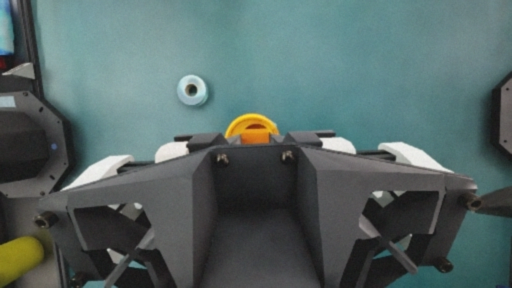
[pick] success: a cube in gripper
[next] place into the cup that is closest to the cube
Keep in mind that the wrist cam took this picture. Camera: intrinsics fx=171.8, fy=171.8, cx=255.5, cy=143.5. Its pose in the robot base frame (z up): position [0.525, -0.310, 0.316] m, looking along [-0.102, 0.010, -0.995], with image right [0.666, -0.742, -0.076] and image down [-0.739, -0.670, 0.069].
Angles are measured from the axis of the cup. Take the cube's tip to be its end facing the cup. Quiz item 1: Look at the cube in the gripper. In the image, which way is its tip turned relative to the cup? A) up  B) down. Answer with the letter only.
A
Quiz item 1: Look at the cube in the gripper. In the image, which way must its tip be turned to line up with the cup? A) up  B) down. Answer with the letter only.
B
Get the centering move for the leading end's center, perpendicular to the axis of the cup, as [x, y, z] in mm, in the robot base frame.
[-4.6, 2.0, 0.0]
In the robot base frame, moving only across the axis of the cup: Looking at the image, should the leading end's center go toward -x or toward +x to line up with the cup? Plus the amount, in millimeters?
4.6 mm -x
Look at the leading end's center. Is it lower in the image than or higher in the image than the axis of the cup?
higher
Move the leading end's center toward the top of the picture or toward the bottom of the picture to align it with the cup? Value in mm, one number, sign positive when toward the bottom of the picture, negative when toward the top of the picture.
2.1
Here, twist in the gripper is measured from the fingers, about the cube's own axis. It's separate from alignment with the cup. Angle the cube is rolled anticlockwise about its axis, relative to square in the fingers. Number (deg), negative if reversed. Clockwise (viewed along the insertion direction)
0
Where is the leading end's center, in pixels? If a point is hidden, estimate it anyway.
[256, 140]
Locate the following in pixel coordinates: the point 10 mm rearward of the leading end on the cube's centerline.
[255, 142]
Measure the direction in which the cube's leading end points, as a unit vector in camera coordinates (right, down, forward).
[0.02, -0.21, 0.98]
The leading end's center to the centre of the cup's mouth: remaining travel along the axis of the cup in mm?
Hard to tell when looking along the axis: about 0 to 11 mm. A look from the side would settle it.
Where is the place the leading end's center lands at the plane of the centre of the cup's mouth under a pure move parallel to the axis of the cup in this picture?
[256, 140]
